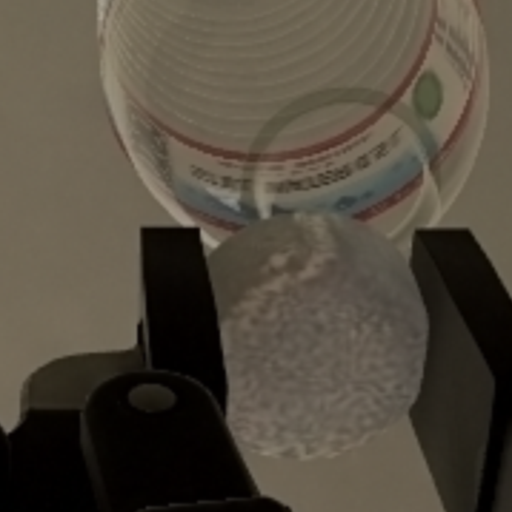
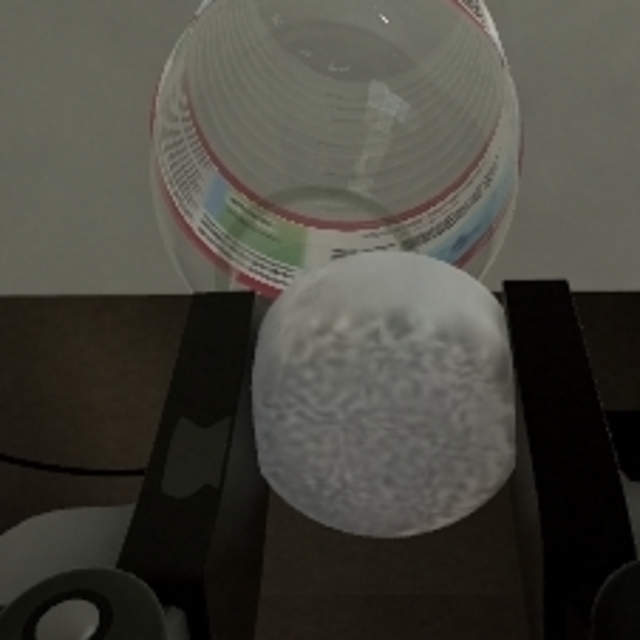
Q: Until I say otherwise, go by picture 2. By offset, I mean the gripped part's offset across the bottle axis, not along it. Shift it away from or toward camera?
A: Away
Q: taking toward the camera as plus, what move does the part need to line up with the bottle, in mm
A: -6 mm
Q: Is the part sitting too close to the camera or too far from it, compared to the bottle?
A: Too close
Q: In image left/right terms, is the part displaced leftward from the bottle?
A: No
